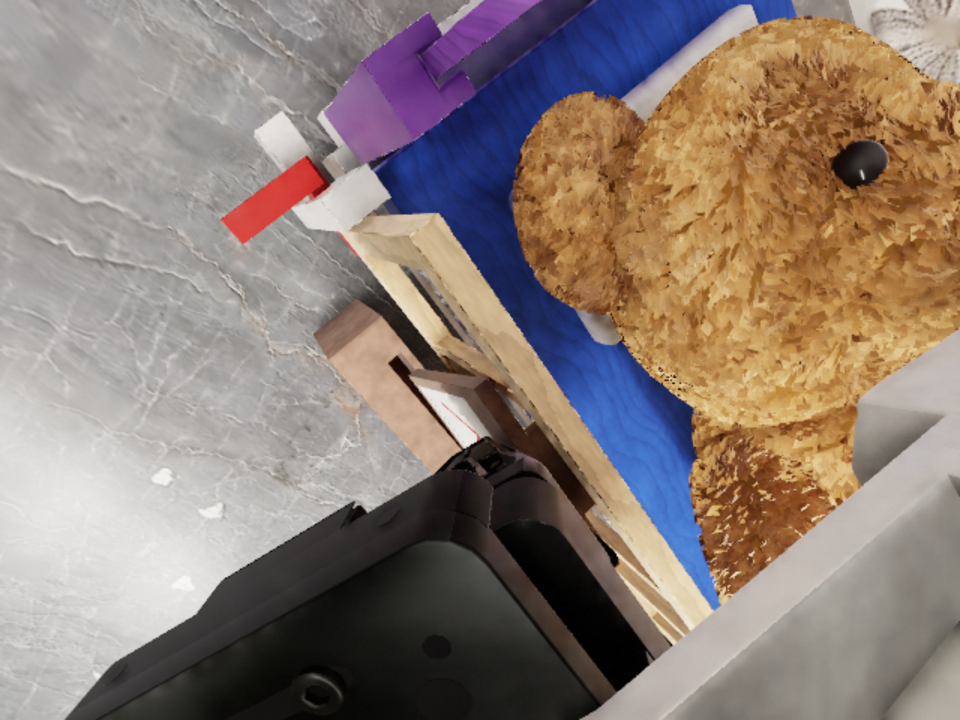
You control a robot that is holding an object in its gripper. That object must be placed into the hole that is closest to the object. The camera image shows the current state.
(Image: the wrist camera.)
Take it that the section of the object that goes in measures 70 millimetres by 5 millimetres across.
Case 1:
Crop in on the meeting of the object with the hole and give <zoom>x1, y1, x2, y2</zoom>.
<zoom>300, 260, 590, 550</zoom>
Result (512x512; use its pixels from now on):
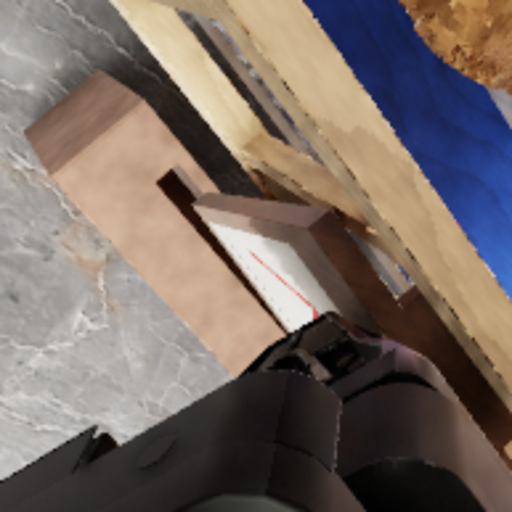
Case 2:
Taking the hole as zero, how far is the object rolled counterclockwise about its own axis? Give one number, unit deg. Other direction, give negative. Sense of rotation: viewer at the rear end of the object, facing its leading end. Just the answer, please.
-4
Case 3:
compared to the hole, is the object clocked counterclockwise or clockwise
clockwise
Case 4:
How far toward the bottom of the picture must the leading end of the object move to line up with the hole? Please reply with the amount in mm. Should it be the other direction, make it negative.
-2.9
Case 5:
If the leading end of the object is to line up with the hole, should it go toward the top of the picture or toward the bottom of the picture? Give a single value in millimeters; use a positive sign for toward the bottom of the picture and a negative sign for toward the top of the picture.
-2.9
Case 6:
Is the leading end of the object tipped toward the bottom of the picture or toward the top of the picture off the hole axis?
Down
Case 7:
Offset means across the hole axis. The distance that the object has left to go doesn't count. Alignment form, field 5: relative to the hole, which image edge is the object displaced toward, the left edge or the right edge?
Right edge
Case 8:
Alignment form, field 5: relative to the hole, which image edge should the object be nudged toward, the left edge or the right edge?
Left edge
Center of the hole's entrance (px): (252, 274)
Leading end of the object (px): (286, 312)
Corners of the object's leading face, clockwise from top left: (191, 205), (208, 191), (374, 412), (359, 426)
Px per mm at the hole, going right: 3.7
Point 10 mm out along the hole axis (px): (265, 286)
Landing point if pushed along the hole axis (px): (257, 284)
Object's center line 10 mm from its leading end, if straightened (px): (301, 327)
